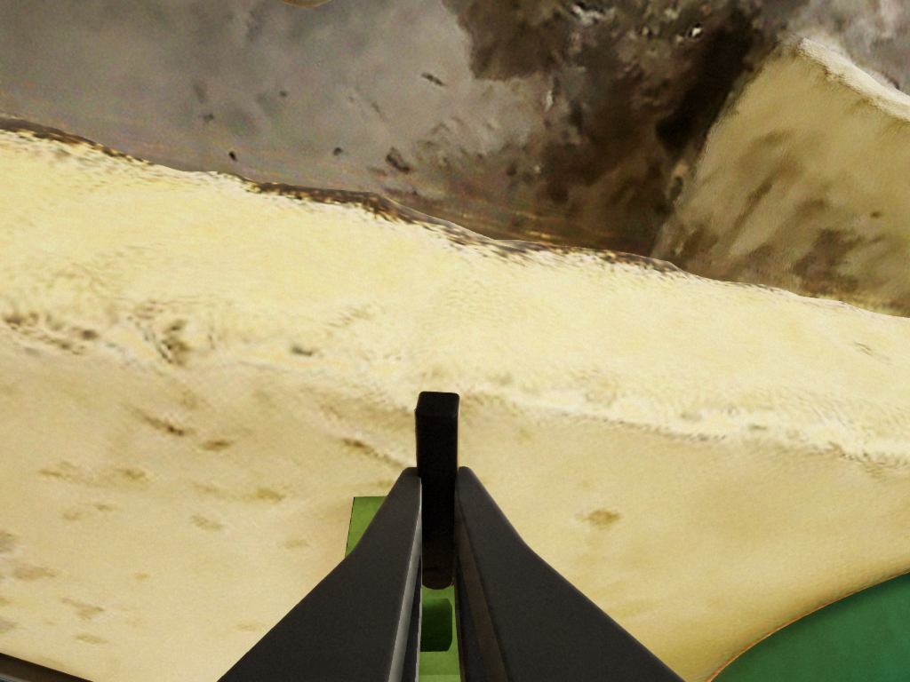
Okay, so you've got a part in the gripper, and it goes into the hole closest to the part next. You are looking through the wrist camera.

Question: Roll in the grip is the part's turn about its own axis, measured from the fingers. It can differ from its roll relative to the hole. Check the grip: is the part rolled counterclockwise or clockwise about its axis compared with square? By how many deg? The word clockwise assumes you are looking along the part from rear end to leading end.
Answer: Clockwise, 7 degrees

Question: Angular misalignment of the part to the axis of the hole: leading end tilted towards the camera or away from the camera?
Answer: Towards

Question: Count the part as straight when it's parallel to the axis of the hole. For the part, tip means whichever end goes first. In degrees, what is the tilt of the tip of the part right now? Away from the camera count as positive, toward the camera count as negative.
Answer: -5°

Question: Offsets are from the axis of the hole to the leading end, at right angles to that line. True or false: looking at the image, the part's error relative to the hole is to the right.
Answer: True

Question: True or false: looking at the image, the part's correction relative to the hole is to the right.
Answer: False

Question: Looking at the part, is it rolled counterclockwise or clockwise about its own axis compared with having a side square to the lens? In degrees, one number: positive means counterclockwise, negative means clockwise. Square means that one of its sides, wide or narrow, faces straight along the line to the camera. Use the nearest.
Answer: -7

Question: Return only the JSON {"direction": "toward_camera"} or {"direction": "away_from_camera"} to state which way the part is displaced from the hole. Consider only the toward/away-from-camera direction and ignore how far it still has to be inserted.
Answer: {"direction": "away_from_camera"}

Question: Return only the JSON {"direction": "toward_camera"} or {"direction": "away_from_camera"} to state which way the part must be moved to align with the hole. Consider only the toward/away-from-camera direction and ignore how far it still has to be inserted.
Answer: {"direction": "toward_camera"}

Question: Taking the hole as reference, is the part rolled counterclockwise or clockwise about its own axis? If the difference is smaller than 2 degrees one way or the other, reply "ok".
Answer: Clockwise

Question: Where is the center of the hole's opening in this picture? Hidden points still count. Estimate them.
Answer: [424, 624]

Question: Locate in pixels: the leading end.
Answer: [439, 576]

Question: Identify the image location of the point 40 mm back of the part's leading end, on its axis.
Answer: [438, 431]

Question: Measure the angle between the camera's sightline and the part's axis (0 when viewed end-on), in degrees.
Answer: 35 degrees

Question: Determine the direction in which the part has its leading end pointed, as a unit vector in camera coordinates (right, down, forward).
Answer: [-0.01, 0.83, 0.56]

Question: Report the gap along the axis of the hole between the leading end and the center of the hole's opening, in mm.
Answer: 16 mm

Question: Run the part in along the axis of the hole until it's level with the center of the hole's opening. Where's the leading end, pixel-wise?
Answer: [444, 612]

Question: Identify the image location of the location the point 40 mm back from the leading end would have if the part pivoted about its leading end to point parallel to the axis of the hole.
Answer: [422, 450]
